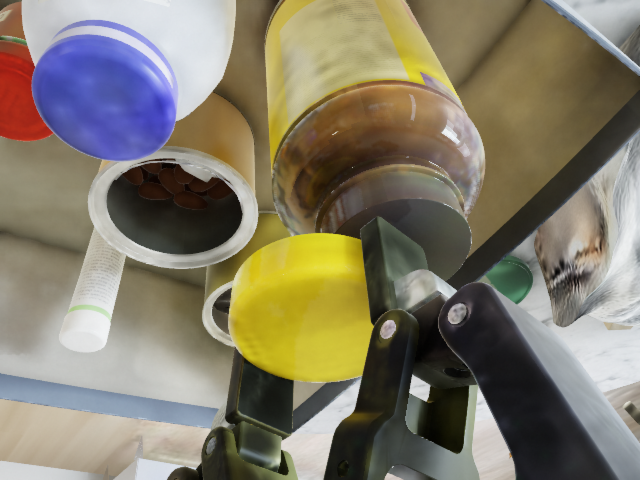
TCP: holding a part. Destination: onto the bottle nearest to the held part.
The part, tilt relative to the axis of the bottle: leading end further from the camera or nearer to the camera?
further

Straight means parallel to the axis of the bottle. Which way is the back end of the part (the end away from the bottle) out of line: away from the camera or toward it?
Toward it
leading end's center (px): [319, 297]
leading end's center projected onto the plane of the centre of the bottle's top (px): [316, 272]

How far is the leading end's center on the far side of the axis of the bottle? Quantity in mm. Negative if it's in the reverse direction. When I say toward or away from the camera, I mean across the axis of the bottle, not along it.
+0.6

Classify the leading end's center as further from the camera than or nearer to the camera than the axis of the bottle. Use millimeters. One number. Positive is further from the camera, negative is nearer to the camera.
+0.6
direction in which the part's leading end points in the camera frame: [-0.01, -0.69, 0.72]

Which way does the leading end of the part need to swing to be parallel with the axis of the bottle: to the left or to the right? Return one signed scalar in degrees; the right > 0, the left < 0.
-5

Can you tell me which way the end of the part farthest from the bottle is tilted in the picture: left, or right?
Left
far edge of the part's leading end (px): [333, 347]
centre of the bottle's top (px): [399, 255]
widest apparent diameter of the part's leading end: 175 px
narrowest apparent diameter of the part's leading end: 115 px
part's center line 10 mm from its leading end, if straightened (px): [322, 322]
